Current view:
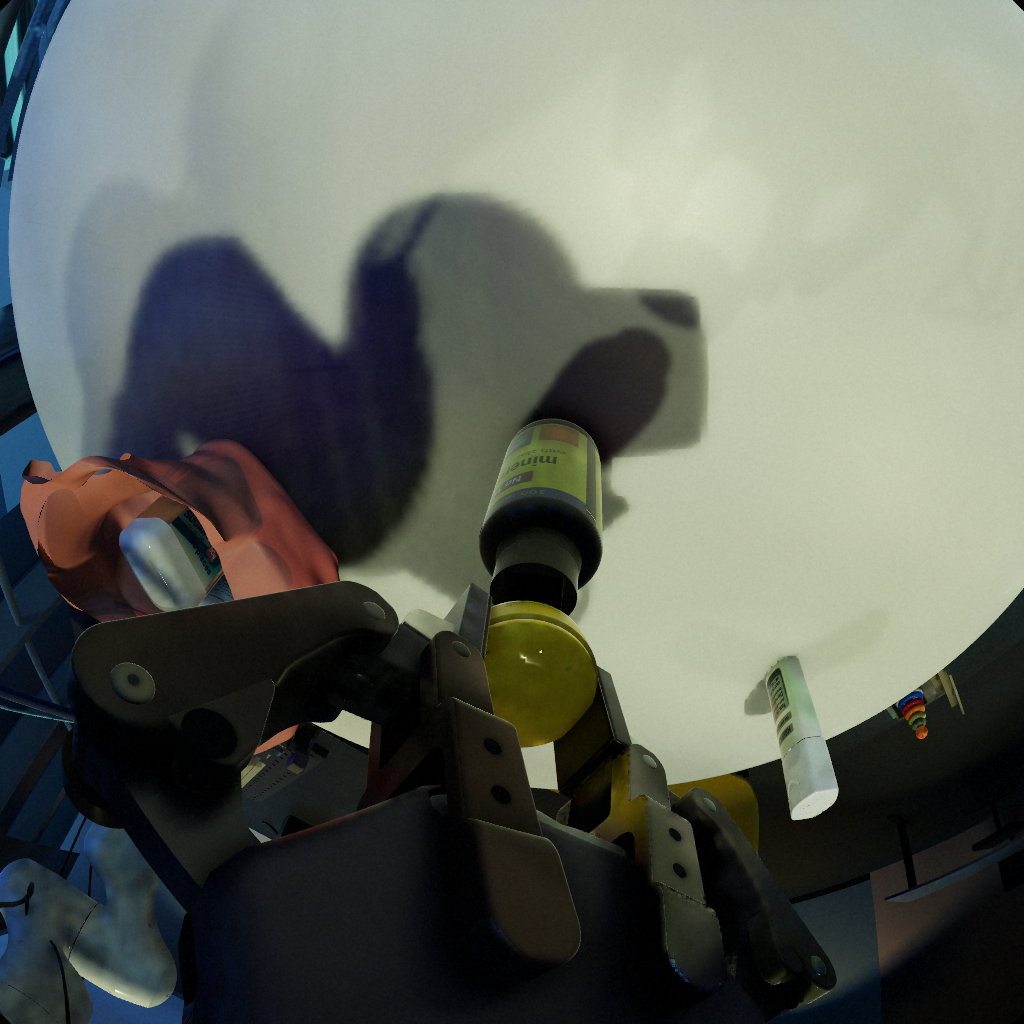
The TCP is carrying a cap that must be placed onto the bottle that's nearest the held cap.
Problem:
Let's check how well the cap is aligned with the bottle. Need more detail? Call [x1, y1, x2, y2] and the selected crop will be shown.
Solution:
[370, 480, 710, 820]
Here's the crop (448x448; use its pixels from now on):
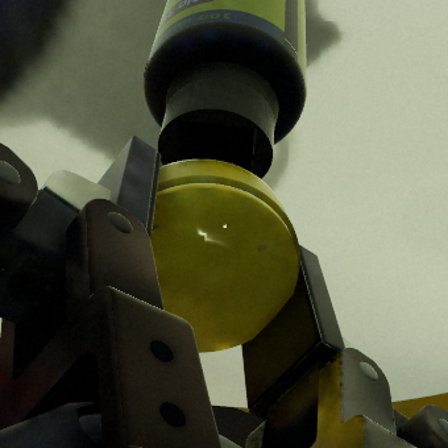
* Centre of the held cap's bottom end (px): [199, 243]
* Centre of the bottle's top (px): [214, 153]
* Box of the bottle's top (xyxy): [157, 108, 272, 193]
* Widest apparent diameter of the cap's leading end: 182 px
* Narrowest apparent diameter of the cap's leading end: 159 px
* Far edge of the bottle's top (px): [208, 192]
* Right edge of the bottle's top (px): [272, 162]
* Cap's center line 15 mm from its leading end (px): [201, 278]
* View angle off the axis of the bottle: 44 degrees
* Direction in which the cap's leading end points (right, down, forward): [-0.01, -0.17, 0.99]
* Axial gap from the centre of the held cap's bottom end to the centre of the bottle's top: 39.2 mm
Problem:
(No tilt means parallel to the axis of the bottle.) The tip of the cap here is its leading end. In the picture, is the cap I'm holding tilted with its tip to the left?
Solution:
Yes
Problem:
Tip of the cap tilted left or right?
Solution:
Left
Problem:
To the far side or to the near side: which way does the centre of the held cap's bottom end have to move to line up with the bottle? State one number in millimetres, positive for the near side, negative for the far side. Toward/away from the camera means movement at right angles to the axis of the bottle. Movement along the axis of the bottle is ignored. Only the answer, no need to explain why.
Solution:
-9.6
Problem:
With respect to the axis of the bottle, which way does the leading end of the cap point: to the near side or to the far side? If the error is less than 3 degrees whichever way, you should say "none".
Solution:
Far side
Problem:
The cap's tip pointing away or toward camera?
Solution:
away
